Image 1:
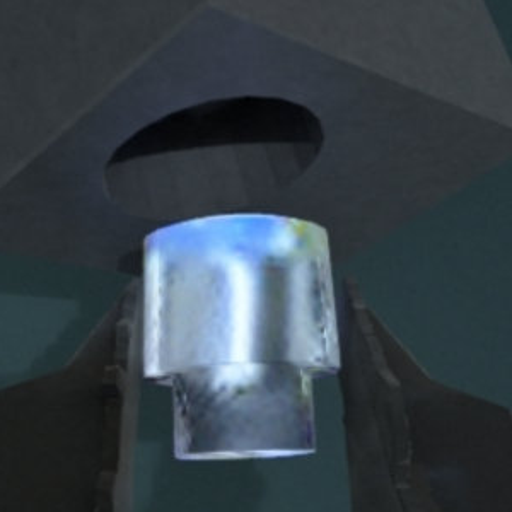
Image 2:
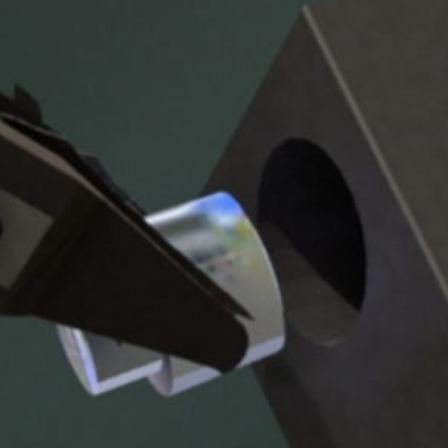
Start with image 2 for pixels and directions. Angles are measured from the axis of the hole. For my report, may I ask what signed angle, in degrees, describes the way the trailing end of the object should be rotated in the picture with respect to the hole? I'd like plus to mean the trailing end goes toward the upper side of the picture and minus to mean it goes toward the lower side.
+9.0°
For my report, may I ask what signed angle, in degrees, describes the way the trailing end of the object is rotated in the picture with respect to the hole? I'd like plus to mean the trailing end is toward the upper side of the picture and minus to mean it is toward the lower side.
-9.0°
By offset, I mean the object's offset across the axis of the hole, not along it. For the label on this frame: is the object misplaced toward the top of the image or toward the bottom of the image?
Bottom
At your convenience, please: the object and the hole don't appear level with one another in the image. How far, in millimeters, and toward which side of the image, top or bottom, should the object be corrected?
Toward the top, 2.2 mm
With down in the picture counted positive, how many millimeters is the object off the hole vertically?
2.2 mm
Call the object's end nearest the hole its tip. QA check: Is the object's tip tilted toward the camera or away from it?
The tip is tilted 14.5° toward the camera.
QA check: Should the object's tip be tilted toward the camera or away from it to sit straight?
The tip should be tilted 14.5° away from the camera.
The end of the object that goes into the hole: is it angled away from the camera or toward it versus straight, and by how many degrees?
Toward the camera, 14.5°
